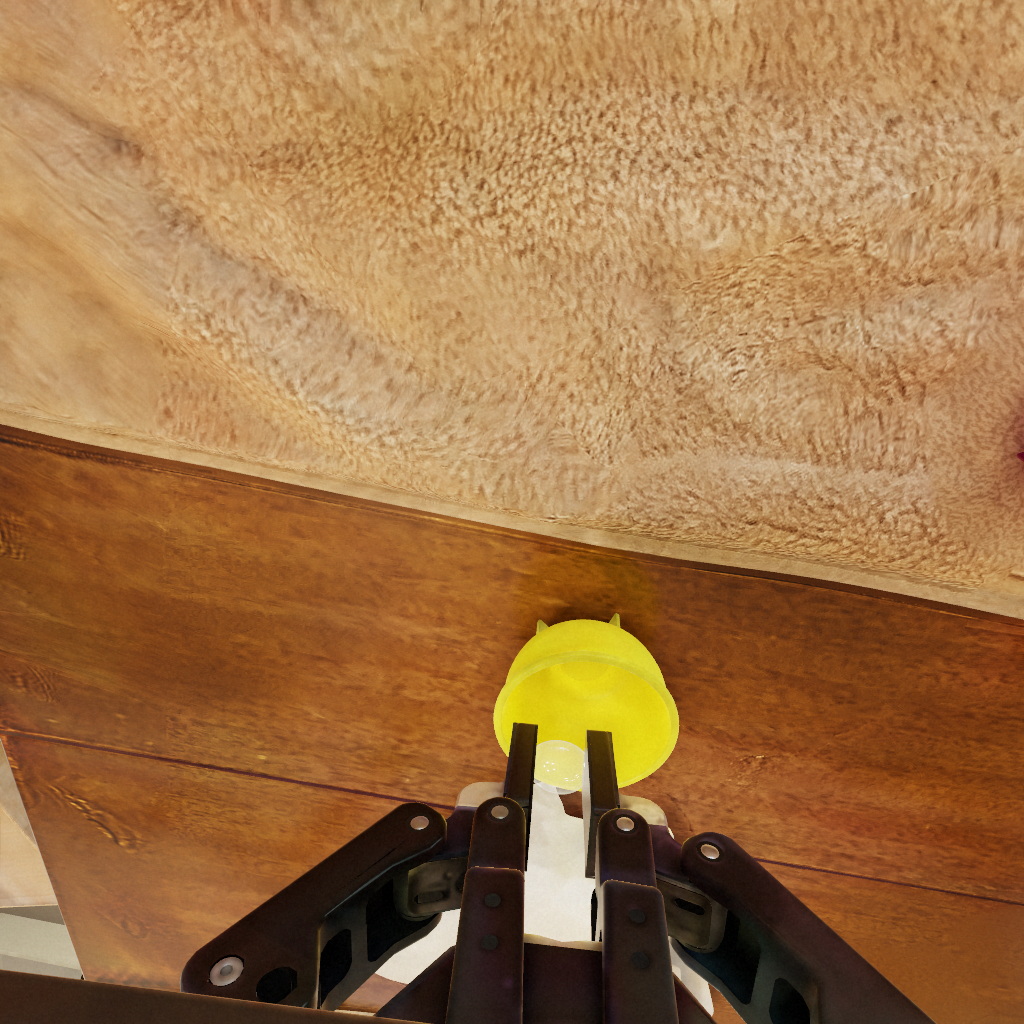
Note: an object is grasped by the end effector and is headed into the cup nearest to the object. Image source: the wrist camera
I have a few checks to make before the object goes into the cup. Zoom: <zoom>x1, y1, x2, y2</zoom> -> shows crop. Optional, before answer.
<zoom>350, 540, 790, 980</zoom>
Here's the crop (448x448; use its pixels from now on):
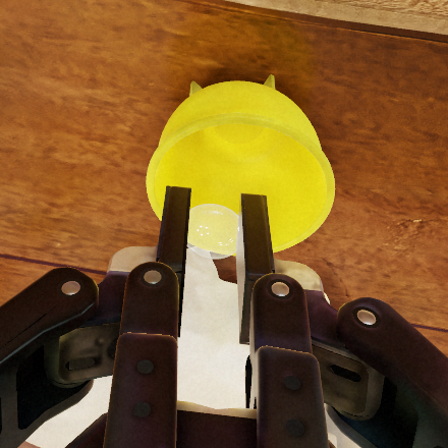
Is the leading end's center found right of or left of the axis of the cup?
Left
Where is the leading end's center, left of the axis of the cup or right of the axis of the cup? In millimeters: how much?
Left, 8.0 mm
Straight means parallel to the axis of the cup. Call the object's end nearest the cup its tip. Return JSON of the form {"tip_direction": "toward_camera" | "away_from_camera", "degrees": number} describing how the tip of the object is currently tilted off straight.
{"tip_direction": "away_from_camera", "degrees": 2.8}
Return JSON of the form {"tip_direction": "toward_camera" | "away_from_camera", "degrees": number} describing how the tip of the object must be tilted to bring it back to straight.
{"tip_direction": "toward_camera", "degrees": 2.8}
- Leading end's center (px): (212, 223)
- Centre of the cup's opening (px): (239, 191)
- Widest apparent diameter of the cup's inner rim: 173 px
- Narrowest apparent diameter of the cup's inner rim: 126 px
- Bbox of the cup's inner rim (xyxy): [153, 124, 326, 251]
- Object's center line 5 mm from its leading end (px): (212, 236)
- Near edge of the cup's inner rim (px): (241, 124)
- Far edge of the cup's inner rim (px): (237, 251)
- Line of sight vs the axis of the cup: 45.5°
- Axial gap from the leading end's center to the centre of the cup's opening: 13.6 mm
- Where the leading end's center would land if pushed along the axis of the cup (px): (214, 190)
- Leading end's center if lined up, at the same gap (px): (239, 225)
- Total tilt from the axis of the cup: 2.8°
